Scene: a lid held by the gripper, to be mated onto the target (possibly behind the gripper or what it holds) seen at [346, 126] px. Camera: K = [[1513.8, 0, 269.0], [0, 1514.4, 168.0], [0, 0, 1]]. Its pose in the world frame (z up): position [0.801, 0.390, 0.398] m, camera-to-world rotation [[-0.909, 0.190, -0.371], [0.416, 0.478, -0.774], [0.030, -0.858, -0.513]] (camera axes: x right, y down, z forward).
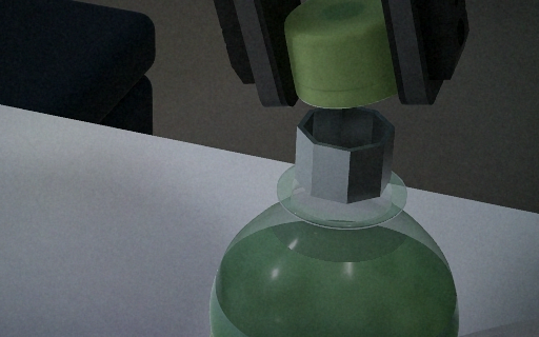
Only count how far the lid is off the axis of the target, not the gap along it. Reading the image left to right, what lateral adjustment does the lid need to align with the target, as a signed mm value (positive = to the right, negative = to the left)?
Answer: -2 mm

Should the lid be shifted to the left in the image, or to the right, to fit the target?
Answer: It should be shifted to the left.

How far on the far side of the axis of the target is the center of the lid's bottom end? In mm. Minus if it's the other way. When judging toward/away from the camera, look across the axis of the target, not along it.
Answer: -1

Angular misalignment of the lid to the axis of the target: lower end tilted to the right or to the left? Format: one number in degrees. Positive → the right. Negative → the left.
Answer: 13.1

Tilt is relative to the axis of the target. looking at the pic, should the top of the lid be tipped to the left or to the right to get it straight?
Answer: right

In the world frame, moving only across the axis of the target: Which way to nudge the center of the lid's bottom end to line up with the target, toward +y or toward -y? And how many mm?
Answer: 1 mm -y

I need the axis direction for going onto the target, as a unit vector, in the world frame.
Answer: [0.00, 0.00, -1.00]

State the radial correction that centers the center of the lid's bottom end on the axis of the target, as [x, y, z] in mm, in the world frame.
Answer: [1.0, -1.3, 0.0]

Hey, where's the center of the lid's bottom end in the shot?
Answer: [355, 79]

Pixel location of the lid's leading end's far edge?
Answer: [357, 53]

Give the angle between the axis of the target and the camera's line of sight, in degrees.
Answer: 60.8

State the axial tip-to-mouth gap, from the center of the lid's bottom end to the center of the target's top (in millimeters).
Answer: 13

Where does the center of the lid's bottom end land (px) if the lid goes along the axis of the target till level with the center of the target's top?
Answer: [352, 128]

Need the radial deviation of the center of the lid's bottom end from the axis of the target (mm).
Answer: 2
